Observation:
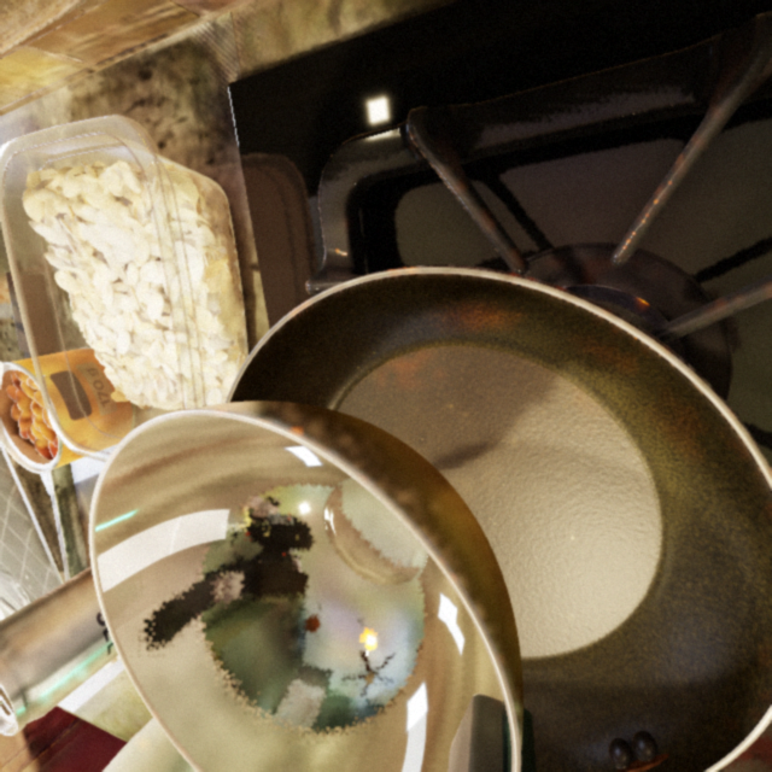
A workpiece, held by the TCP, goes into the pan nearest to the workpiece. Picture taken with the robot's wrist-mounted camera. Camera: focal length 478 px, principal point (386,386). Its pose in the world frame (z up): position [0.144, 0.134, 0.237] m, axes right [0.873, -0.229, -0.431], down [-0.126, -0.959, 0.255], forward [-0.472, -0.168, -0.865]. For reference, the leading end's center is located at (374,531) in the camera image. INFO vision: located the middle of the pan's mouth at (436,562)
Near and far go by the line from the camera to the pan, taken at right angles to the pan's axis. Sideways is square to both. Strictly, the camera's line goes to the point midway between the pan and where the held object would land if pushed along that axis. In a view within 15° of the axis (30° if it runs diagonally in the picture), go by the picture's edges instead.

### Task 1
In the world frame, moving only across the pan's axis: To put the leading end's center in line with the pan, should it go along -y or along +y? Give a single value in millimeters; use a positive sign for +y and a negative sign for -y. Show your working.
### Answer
Move right ≈ 23.1 mm, along [0.72, -0.69, 0.00]
Move to the far side ≈ 2.2 mm, along [-0.69, -0.72, 0.00]
y: 23.1 × -0.69 + 2.2 × -0.72 = -17.5 mm
Answer: -17.5
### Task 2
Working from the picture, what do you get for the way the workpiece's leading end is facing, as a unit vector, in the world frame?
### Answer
[0.02, 0.00, -1.00]
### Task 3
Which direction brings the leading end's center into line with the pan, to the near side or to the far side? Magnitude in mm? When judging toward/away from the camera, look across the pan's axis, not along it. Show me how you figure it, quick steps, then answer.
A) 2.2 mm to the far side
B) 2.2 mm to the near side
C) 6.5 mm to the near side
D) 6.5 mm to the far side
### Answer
Leading end at (374,531), pan at (436,562)
Gap along the axis ≈ 10.2 mm
Pushed straight in, it lands at (387,516)
Its miss has a component of 4.9 px to the near side
Scale that way ≈ 2.21 px/mm
Offset = 4.9 / 2.21 = 2.2 mm
Answer: A
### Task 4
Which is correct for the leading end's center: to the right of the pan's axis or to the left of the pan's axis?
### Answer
Left
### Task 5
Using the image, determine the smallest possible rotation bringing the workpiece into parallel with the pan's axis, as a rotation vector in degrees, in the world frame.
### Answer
[0, 1, 0]
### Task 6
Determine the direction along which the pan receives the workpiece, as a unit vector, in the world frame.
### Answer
[0.00, 0.00, -1.00]
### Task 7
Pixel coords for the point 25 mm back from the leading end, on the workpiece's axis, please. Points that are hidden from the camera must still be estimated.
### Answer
(334,574)
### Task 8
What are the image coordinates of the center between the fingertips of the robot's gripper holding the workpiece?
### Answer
(491,727)
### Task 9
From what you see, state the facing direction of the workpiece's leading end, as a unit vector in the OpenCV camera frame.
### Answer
[0.45, -0.25, 0.86]
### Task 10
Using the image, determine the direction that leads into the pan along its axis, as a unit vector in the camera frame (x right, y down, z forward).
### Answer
[0.43, -0.26, 0.87]
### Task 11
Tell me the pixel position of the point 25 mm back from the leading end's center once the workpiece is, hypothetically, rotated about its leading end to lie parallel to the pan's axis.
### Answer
(336,574)
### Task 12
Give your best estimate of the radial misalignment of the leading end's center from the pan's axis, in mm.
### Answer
23.2
